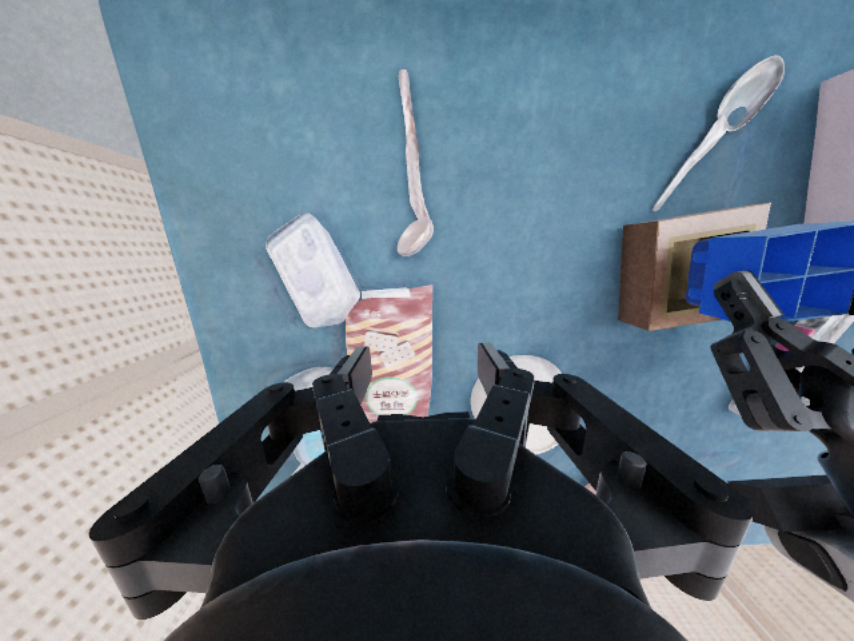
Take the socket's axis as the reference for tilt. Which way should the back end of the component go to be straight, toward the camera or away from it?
Away from the camera, by 3.9°.

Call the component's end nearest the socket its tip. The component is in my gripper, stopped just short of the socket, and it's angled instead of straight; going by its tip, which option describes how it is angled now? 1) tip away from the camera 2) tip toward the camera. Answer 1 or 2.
1

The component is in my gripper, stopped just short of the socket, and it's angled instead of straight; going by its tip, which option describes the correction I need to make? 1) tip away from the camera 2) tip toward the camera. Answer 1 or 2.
2

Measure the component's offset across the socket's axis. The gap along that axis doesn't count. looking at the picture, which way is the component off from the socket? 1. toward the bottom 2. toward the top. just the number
2

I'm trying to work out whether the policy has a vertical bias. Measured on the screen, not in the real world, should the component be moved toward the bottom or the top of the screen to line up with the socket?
Bottom

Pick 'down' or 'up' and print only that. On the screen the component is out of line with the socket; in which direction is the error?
up
